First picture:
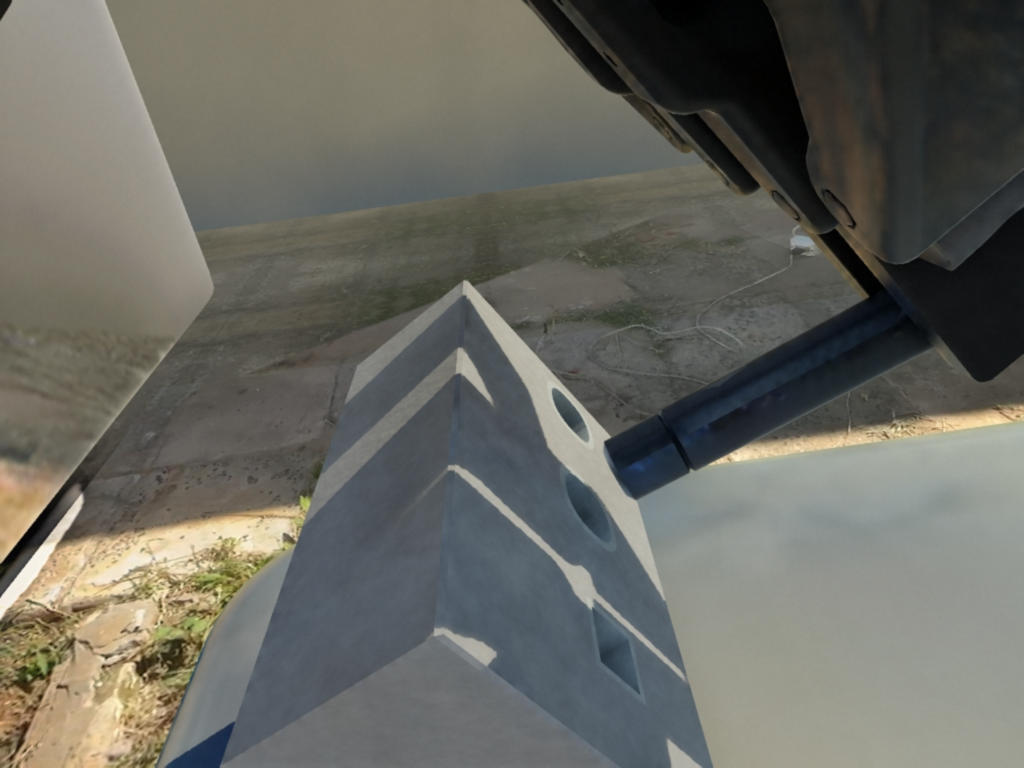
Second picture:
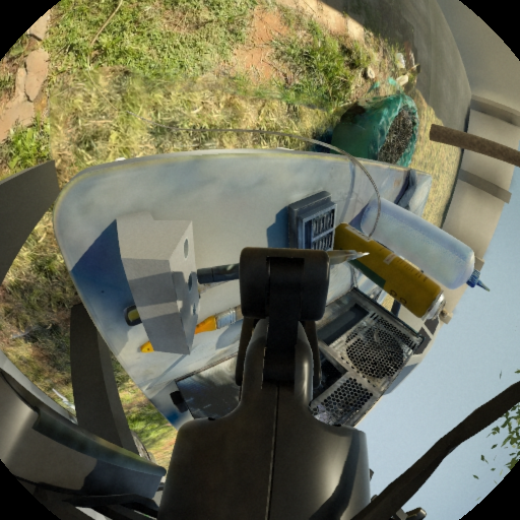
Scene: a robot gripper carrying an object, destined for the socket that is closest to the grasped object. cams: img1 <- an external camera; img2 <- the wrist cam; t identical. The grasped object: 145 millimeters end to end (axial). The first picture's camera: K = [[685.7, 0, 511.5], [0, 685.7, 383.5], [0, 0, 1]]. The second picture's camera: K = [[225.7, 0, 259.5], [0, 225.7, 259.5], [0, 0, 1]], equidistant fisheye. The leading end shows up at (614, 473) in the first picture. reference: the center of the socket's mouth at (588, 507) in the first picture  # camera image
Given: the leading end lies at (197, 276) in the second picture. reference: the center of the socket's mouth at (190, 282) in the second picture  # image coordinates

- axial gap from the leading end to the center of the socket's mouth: 5.9 mm
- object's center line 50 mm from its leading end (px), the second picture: (264, 267)
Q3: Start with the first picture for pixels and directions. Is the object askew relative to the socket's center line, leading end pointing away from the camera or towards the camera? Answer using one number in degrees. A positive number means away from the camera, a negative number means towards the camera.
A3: -10
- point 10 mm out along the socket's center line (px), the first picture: (637, 476)
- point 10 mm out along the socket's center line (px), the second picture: (203, 282)
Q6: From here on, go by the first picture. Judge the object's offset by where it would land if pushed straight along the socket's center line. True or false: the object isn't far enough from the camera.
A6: False
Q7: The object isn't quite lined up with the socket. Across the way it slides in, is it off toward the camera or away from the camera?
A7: away
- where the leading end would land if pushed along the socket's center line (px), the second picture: (189, 276)
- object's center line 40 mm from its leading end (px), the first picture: (829, 360)
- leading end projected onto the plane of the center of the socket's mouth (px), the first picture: (587, 491)
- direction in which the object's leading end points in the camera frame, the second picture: [-0.98, 0.13, -0.17]
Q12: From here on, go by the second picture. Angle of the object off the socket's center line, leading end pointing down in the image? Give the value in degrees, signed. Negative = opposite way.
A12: +10
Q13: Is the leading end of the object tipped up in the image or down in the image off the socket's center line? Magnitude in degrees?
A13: down, 10 degrees
